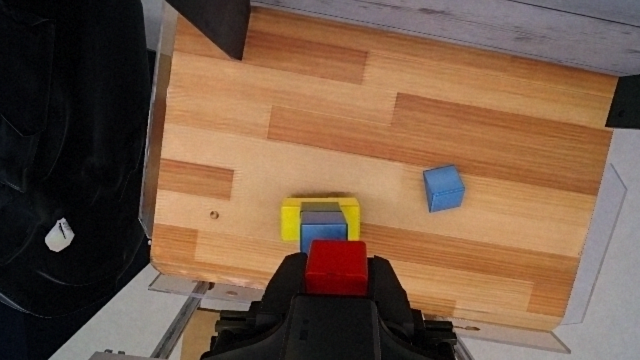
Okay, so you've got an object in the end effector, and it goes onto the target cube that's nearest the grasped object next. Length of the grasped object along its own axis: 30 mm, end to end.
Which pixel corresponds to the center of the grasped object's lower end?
(338, 262)

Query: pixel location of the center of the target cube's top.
(324, 246)

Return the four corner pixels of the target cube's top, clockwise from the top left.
(299, 223), (348, 223), (347, 268), (300, 269)

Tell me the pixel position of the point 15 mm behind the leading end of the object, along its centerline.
(337, 279)

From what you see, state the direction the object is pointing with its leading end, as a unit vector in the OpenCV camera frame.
[0.08, -0.38, 0.92]

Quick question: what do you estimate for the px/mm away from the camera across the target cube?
1.6

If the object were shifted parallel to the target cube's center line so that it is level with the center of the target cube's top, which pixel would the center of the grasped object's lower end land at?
(335, 246)

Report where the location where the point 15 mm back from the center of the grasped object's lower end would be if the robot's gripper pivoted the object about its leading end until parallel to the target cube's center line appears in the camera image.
(340, 273)

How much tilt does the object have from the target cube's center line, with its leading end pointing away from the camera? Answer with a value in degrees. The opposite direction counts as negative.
-12

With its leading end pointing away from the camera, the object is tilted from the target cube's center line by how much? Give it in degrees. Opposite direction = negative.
-12

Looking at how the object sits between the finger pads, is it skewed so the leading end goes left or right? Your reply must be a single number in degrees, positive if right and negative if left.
0

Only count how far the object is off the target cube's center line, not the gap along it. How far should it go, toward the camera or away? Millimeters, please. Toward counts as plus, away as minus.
+1.4 mm

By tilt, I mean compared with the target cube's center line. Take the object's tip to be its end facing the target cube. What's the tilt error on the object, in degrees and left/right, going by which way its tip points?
8° right

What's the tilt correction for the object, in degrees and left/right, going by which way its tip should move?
8° left
